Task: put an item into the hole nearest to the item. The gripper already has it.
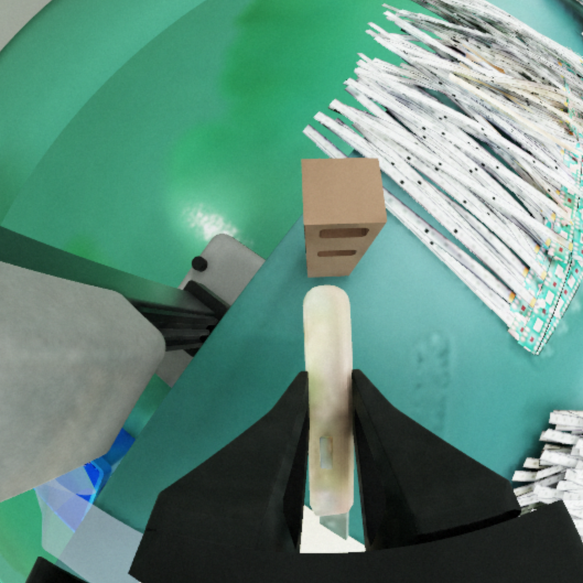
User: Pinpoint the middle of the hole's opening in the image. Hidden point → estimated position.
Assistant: [343, 233]
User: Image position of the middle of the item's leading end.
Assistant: [325, 286]
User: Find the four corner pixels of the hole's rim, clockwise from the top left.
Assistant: [319, 229], [370, 227], [365, 237], [318, 238]
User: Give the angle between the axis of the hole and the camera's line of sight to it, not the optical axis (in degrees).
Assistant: 73°
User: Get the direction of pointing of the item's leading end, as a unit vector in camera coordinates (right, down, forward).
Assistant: [-0.03, -0.98, 0.21]
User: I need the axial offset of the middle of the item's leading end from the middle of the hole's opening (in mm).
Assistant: 19 mm
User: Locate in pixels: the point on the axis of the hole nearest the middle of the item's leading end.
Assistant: [347, 283]
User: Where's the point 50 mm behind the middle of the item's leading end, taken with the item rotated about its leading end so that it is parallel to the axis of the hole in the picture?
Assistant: [331, 415]
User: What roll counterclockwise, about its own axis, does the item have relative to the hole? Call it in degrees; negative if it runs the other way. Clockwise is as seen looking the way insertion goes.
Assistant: +23
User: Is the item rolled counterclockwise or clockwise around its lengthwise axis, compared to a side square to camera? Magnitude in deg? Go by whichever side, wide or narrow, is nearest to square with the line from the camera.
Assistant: counterclockwise, 20°
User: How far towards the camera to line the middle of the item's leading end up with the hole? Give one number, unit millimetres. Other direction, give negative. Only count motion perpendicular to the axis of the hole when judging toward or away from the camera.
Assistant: +3
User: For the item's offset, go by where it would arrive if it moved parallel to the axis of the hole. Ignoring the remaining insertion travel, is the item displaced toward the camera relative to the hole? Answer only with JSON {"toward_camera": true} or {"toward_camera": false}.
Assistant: {"toward_camera": false}
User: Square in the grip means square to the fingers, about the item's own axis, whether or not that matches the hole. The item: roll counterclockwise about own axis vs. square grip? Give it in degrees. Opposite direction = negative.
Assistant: +20
